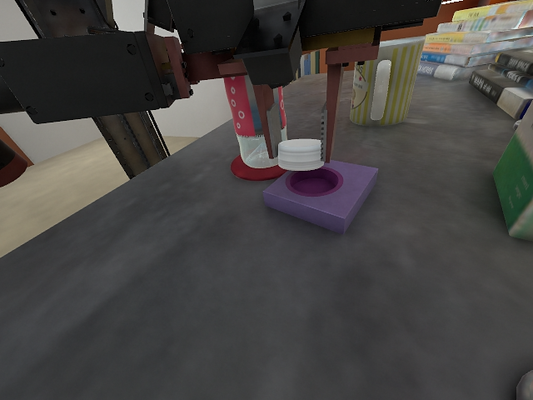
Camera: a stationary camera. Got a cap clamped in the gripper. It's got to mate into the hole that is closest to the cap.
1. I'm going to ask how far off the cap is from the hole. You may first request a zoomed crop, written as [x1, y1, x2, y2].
[250, 110, 370, 230]
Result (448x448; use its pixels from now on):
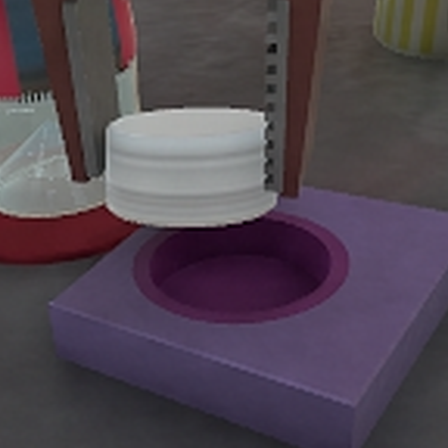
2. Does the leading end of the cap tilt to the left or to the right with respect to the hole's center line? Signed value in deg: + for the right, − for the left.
-3
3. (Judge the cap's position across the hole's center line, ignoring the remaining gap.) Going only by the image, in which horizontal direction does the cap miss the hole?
Leftward
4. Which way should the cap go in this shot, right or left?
It should go right.
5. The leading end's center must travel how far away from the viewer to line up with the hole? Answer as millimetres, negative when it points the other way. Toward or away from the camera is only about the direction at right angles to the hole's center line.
-8
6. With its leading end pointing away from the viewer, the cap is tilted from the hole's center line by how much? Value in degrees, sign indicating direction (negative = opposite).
-12
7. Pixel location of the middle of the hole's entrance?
(237, 260)
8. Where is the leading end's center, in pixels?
(190, 203)
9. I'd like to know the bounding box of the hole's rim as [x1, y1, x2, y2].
[148, 217, 331, 312]
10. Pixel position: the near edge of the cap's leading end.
(190, 228)
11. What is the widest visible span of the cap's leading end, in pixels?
170
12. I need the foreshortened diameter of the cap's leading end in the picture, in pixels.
46
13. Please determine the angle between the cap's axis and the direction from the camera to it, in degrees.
74
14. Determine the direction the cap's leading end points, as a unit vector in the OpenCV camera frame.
[0.06, 0.91, 0.42]
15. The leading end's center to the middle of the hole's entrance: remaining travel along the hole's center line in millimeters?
12 mm
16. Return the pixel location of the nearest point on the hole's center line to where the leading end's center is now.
(237, 215)
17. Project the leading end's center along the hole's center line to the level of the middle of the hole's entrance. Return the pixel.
(192, 247)
